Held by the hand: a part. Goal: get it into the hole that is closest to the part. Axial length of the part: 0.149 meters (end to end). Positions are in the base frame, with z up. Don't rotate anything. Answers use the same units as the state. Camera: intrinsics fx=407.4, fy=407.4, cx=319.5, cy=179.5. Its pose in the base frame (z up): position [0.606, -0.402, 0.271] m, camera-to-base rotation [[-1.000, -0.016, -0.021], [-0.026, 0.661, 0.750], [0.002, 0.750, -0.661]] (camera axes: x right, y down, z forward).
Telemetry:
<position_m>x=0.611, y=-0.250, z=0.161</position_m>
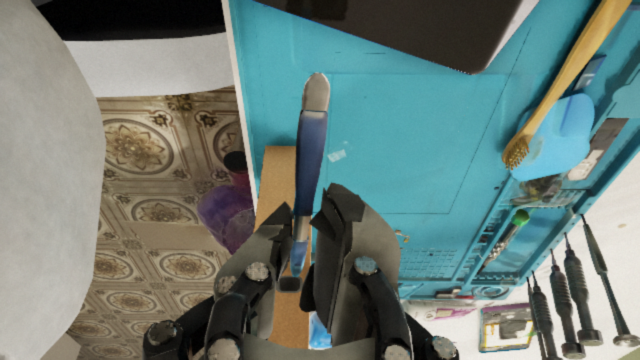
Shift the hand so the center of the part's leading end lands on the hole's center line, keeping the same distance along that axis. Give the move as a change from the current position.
x=0.004, y=0.000, z=0.002
